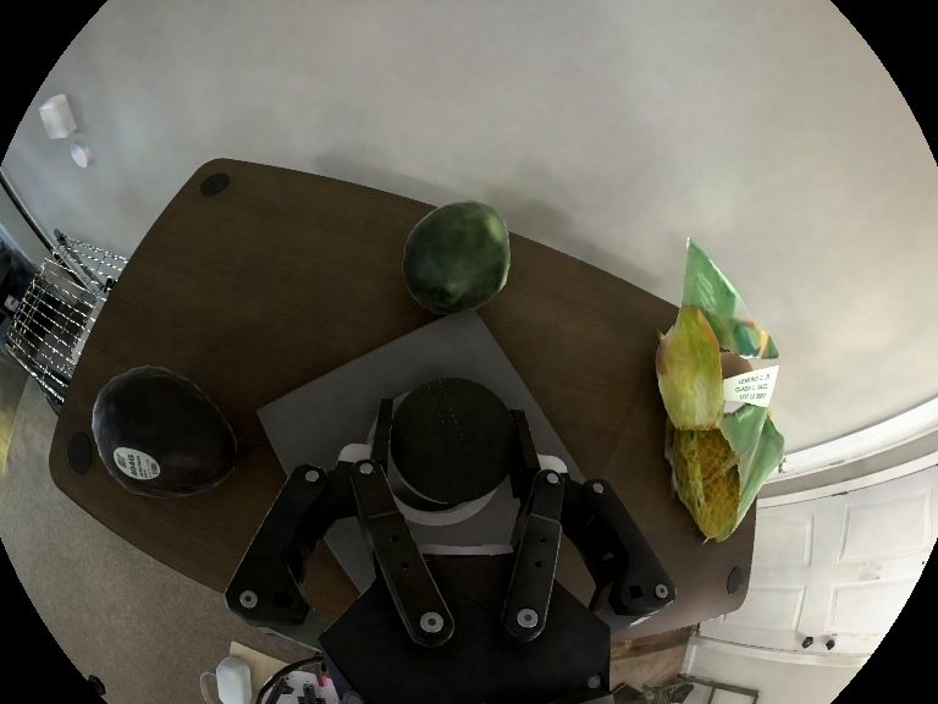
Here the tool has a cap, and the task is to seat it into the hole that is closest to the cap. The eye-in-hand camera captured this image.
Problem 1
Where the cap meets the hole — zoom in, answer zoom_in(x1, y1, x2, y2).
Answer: zoom_in(310, 330, 550, 570)
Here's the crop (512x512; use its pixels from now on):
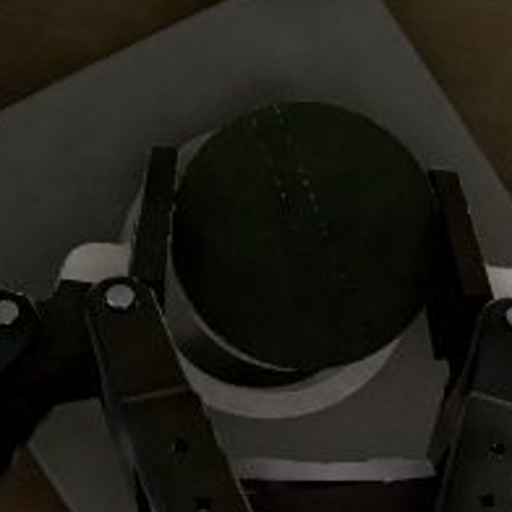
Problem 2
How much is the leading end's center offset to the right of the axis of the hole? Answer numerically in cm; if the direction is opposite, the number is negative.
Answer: 0.42
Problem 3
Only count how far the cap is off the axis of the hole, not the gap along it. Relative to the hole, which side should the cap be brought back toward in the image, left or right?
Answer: Left
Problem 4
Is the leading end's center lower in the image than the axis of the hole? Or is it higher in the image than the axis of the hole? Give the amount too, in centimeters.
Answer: 0.42 cm higher
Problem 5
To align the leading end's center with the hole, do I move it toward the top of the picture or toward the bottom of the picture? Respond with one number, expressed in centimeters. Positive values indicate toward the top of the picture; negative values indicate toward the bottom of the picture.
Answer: -0.42
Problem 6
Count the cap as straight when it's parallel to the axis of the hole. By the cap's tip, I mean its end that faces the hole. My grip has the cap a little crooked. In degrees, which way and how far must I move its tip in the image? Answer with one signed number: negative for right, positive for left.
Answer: 5°
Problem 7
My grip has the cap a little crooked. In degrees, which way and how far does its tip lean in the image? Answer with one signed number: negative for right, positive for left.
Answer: -5°
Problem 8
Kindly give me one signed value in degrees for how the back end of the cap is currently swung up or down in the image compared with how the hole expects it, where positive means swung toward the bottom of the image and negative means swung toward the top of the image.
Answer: -3°
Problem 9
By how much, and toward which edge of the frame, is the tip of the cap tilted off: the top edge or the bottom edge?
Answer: 3° toward the bottom edge
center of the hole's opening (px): [272, 268]
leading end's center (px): [295, 248]
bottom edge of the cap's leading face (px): [295, 371]
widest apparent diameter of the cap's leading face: 244 px
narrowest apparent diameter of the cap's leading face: 235 px
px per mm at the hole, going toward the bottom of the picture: 4.3
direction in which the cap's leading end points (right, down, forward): [-0.19, 0.42, 0.89]
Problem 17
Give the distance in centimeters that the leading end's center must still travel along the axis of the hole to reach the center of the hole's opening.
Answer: Hard to tell from nearly end-on: about 0.00 to 1.90 cm. A look from the side would settle it.
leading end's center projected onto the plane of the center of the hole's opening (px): [290, 251]
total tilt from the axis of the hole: 6°
